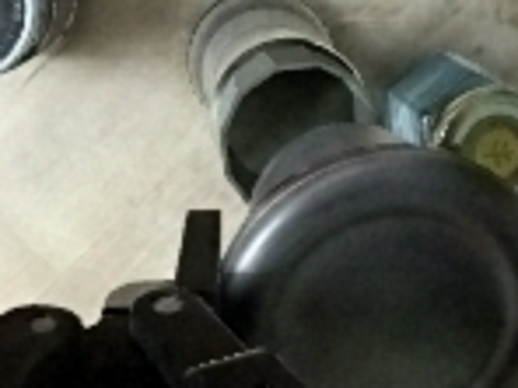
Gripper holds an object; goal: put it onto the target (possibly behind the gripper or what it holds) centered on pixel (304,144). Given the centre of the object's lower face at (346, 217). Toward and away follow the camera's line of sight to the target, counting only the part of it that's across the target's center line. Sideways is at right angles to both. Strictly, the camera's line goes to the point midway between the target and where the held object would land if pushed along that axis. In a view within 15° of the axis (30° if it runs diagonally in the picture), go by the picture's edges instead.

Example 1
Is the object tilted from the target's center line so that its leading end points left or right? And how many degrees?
right, 2°
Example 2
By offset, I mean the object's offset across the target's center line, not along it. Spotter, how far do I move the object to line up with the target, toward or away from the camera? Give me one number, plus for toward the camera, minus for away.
+18.8 mm
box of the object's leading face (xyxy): [248, 121, 441, 305]
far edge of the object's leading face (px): (386, 295)
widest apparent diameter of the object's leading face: 195 px
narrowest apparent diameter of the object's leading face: 181 px
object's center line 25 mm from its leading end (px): (362, 254)
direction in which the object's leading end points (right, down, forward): [-0.01, -0.30, 0.96]
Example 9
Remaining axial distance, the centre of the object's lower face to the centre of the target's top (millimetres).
Unclear when looking along the axis: probably 0 to 20 mm. A side view would help.
